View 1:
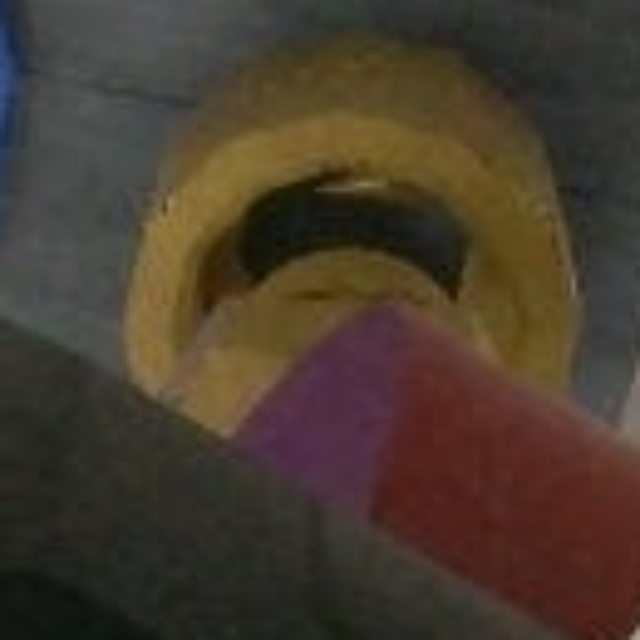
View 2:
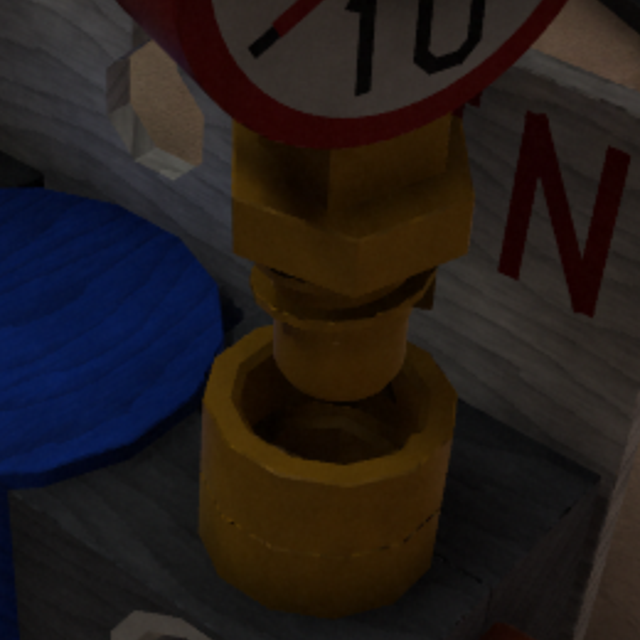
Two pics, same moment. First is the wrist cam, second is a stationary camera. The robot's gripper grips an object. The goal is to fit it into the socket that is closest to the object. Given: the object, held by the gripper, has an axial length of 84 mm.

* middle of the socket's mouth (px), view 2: [331, 394]
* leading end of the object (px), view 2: [338, 362]
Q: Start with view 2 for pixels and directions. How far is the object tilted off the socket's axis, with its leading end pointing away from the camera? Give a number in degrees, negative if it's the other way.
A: 3.7
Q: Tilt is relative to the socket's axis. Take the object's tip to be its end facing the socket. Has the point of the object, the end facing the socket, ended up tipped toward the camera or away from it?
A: Away from it
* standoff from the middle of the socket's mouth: 5 mm
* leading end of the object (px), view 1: [350, 346]
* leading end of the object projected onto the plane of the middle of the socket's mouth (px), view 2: [334, 392]
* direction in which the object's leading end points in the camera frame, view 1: [0.10, -0.36, 0.93]
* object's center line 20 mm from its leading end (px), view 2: [346, 224]
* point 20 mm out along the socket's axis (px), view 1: [341, 438]
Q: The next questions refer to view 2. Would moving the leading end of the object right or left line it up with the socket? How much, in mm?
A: 0 mm
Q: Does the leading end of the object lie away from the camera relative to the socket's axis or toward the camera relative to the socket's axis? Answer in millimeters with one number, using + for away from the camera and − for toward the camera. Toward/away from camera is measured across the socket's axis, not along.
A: 0
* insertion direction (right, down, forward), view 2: [-0.05, 0.75, 0.66]
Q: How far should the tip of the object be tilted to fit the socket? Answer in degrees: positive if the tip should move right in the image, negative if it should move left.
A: -1.9°
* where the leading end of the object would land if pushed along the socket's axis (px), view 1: [352, 323]
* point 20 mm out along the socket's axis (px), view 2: [345, 255]
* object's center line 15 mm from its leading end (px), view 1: [343, 445]
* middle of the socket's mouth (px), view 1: [349, 330]
